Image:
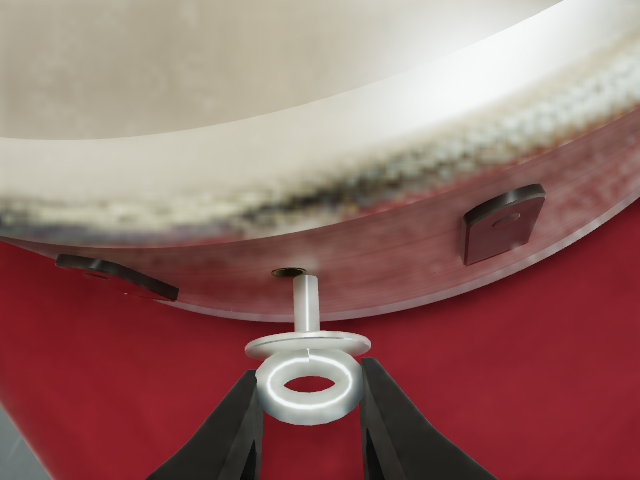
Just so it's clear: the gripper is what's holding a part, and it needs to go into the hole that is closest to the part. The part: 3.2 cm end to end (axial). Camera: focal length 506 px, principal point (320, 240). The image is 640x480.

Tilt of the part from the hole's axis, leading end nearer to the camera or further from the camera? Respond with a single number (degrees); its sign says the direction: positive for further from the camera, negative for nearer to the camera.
5

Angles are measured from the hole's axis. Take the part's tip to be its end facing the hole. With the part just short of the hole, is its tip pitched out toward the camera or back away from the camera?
Back away from the camera

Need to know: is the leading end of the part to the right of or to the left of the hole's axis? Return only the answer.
Right

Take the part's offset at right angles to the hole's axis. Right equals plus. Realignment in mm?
-3.7 mm

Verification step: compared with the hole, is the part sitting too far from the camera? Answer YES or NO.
YES
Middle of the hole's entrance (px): (288, 273)
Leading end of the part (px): (305, 279)
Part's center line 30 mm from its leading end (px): (310, 417)
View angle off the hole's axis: 76 degrees
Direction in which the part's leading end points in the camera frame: [-0.05, -0.92, 0.40]
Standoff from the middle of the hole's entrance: 1.0 mm
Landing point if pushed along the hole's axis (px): (305, 274)
